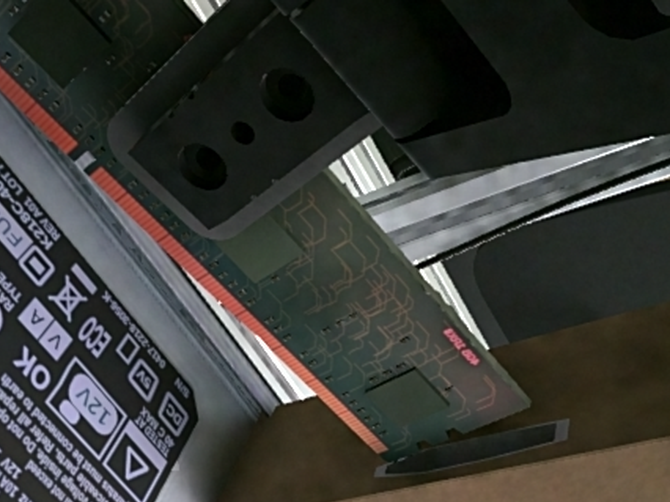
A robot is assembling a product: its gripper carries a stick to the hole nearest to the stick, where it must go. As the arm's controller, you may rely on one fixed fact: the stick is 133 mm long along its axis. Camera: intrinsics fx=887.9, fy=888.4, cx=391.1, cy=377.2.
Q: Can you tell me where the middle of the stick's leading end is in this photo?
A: (455, 434)
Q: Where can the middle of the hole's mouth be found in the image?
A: (466, 451)
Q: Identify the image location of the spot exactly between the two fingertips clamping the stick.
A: (207, 142)
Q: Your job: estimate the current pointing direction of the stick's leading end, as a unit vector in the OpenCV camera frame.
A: [0.62, 0.65, 0.43]
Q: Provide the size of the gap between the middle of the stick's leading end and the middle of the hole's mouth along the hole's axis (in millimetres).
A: 4 mm
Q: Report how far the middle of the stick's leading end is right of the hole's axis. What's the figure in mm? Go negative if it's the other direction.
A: 0
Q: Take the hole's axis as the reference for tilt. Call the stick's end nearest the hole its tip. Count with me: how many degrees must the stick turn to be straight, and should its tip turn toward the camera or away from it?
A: 4 degrees, away from the camera.
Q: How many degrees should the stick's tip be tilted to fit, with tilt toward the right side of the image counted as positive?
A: -10°
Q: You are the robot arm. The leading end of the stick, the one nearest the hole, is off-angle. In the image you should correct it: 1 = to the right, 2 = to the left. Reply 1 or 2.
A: 2
